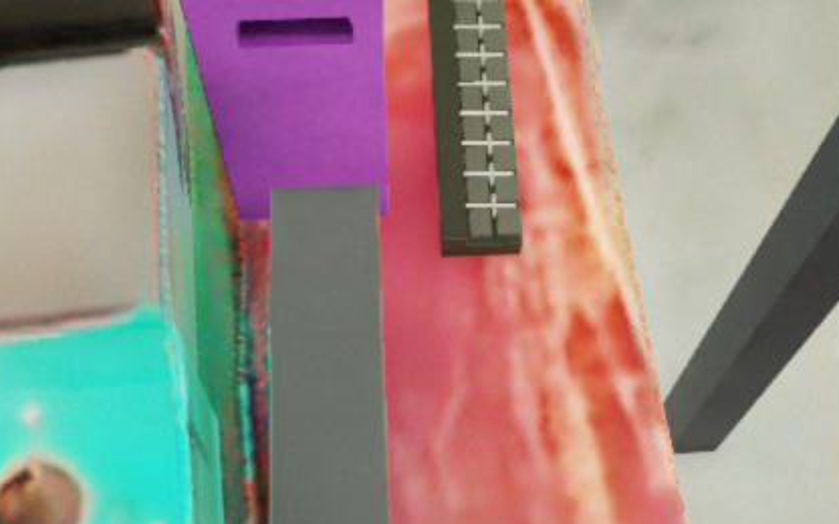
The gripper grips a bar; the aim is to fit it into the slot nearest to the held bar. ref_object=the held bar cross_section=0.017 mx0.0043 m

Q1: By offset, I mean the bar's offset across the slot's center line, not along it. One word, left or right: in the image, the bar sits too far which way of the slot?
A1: right
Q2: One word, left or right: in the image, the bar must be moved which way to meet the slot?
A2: left
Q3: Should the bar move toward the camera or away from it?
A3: toward
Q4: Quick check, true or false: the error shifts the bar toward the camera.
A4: False
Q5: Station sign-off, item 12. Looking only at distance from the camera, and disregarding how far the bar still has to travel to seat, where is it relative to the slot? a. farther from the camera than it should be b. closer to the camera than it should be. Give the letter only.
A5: a
